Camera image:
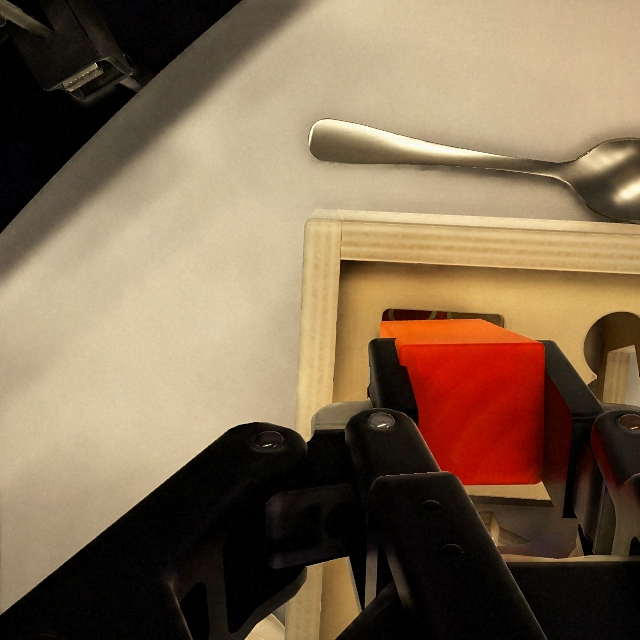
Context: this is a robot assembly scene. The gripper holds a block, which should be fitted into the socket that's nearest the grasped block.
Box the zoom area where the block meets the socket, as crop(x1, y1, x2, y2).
crop(260, 220, 530, 490)
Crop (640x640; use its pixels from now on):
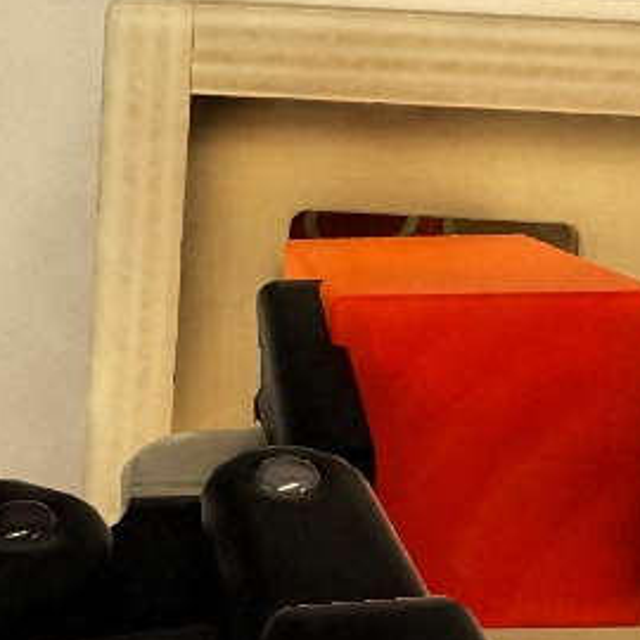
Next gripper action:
Swing the block's tail end 5 degrees down in the image, pivoting on its leading end. Roll it 5 degrees clockwise, as seen from its tail end. Shift the block 2.9 mm right. Then slide it straight in.
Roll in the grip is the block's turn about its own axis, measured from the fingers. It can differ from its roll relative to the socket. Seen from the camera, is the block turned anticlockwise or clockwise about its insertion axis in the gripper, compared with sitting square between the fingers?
Anticlockwise
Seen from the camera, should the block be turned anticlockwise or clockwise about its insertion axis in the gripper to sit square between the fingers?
Clockwise
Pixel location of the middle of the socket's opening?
[424, 359]
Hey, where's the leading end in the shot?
[408, 358]
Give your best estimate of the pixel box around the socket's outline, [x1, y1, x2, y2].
[271, 209, 581, 505]
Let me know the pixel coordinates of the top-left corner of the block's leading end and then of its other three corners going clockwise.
[282, 239], [528, 231], [532, 476], [289, 483]
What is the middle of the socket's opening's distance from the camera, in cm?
22.0 cm
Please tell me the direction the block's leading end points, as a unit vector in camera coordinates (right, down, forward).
[0.01, -0.08, 1.00]
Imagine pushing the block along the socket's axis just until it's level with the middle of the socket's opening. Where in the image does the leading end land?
[400, 346]
